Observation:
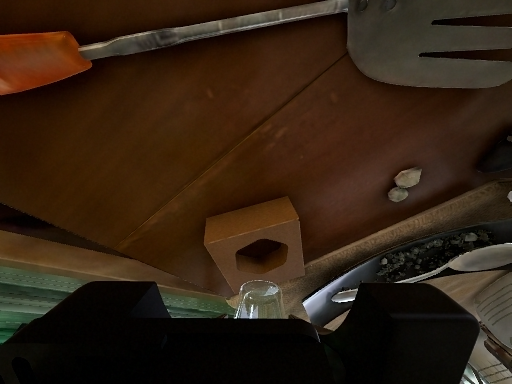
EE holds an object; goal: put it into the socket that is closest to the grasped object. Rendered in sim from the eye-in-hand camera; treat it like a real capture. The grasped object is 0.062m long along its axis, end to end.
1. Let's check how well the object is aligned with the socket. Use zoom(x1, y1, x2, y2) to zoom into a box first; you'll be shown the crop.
zoom(190, 210, 320, 340)
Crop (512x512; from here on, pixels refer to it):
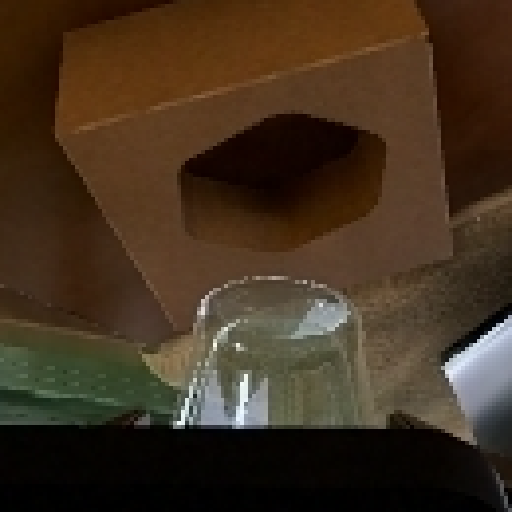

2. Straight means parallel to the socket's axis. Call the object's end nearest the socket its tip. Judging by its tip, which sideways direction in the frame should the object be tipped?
Left

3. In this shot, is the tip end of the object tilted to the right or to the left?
It's tilted to the right.

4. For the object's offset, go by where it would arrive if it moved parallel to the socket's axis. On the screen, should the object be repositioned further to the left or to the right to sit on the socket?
It should be repositioned further to the right.

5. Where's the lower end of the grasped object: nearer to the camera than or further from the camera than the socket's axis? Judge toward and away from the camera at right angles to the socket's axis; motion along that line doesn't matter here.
Further

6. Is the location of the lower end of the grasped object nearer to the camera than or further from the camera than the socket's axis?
Further
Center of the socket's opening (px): (283, 189)
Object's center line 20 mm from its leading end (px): (275, 414)
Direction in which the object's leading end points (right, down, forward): [0.06, -0.64, 0.77]
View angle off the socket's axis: 56°
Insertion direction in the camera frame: [-0.16, -0.56, 0.81]
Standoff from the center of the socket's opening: 6.7 mm
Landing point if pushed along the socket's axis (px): (274, 281)
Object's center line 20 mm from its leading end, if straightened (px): (297, 410)
